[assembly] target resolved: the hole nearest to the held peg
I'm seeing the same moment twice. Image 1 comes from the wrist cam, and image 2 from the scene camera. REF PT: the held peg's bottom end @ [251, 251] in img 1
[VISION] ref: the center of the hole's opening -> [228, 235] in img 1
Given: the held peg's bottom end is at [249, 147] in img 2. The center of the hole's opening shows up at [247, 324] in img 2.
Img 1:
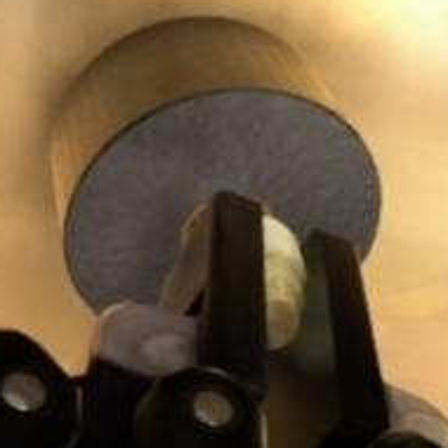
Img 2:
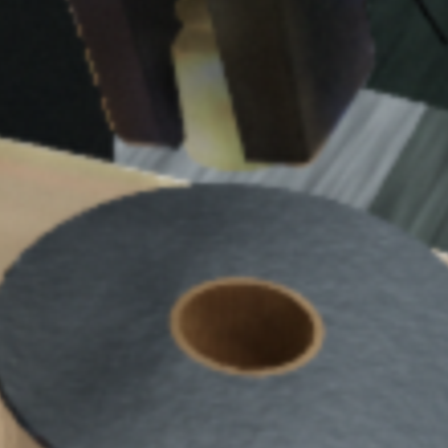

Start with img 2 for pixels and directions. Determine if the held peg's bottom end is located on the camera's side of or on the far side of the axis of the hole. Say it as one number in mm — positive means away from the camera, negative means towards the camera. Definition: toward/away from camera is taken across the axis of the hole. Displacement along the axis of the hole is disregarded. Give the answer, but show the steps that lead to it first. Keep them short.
Img 2: leading end at [249, 147], hole at [247, 324]
Img 1: leading end at [251, 251], hole at [228, 235]
Let g be the gap along the axis, d the offset away from img 2's camera, and s the offset to the right in img 2
s ≈ -1.4 mm
In img 2 it looks 18.8 mm out along the axis: 0.78 g + 0.63 d = 18.8
In img 1 it looks 3.6 mm out along the axis: 0.63 g - 0.72 d + 0.3 s = 3.6
Solving: g = 16.8 mm, d = 9.1 mm
Final answer: 9.1
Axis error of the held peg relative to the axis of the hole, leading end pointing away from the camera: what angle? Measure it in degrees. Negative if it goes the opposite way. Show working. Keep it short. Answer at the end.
If it were straight, the held peg would be seen about 58° from end-on
It's seen about 67° from end-on
Its back end leans 67 - 58 = 9° away from the camera, so its leading end points towards the camera
Final answer: -9
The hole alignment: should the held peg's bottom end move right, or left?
Right
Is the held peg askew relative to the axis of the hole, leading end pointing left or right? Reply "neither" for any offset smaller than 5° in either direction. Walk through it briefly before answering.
Leading end at [249, 147]
10 mm back along its center line: [238, 59]
If it were straight, that would be at [255, 64]
The difference has a component of 17.4 px left
At about 9.95 px/mm, that's 17.4 / 9.95 = 1.7 mm
Its back end leans asin(1.7 / 10) = 10° that way, so its leading end points right
Final answer: Right
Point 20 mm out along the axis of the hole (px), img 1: [260, 308]
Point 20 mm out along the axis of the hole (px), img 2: [261, 169]
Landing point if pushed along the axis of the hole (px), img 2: [239, 273]
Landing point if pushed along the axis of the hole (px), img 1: [225, 191]
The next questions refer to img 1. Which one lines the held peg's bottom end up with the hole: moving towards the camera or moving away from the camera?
Away
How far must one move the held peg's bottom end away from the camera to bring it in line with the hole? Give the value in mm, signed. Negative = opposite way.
8.9
